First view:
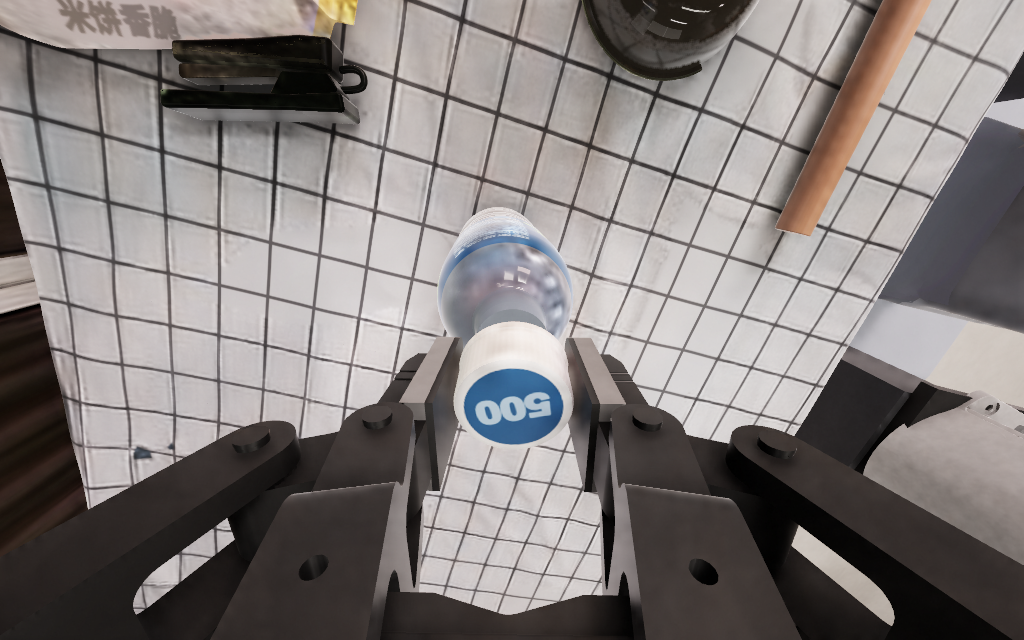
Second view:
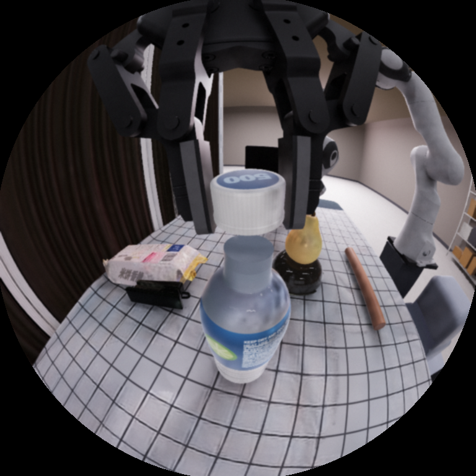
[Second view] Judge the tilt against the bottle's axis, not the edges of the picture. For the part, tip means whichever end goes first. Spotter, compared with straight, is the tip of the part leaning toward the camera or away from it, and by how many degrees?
Away from the camera, 8°

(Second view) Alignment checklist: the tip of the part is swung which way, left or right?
right

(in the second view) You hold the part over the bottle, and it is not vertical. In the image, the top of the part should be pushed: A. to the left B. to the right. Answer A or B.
B

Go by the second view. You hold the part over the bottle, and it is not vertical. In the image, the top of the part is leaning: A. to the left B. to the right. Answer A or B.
A
